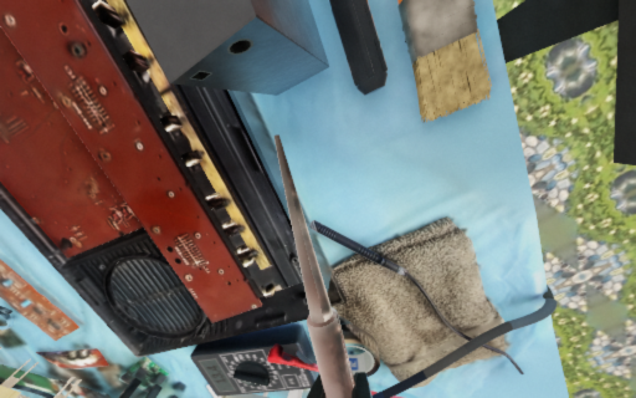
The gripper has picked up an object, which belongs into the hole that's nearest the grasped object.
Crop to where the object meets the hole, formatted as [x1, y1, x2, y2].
[160, 0, 410, 250]
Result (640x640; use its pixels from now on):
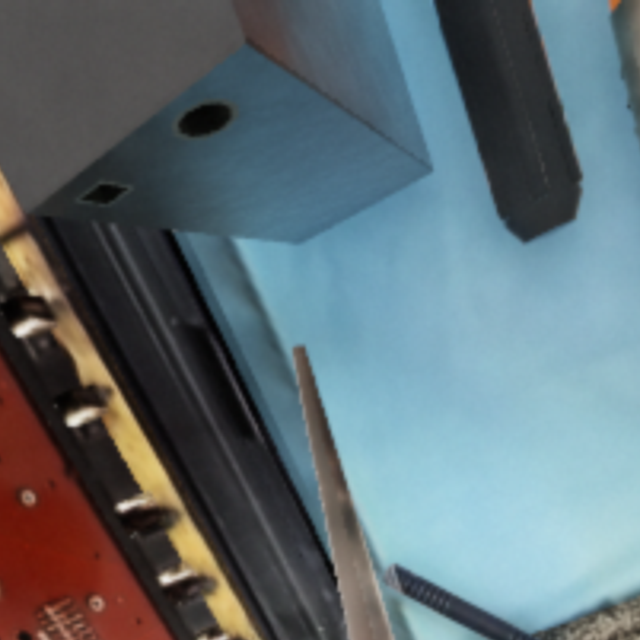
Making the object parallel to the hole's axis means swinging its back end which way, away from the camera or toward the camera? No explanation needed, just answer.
away
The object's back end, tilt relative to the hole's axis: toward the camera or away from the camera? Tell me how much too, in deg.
toward, 10.4°
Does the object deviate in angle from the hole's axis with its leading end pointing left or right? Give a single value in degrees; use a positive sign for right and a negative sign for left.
9.0
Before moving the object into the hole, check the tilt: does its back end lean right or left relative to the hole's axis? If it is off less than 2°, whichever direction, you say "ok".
left
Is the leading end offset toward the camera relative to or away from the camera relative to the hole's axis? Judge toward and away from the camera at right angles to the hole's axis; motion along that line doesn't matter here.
away
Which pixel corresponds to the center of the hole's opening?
[205, 120]
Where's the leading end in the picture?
[298, 347]
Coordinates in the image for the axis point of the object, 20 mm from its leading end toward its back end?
[332, 485]
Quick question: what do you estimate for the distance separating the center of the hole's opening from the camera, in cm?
8.4 cm
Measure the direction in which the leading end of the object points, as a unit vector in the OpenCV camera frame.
[-0.23, -0.97, -0.08]
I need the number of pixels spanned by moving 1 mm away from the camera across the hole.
4.3
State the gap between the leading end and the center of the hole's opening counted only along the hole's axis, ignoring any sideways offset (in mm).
28.2 mm
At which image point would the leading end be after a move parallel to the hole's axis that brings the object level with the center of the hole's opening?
[205, 128]
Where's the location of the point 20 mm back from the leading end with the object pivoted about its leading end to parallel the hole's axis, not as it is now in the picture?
[352, 476]
